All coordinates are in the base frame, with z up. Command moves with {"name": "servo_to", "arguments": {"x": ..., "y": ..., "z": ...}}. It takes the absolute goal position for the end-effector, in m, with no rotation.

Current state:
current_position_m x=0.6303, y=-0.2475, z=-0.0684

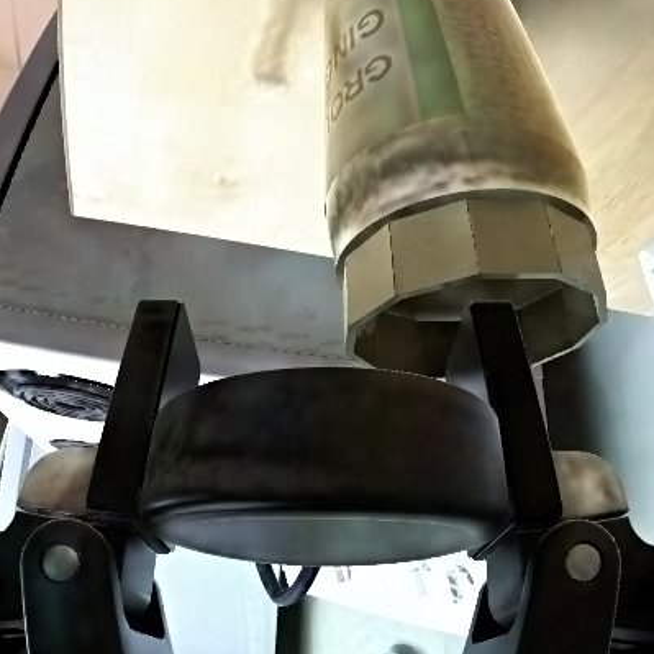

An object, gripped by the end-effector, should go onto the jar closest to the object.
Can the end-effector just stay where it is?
{"name": "servo_to", "arguments": {"x": 0.6303, "y": -0.2475, "z": -0.0684}}
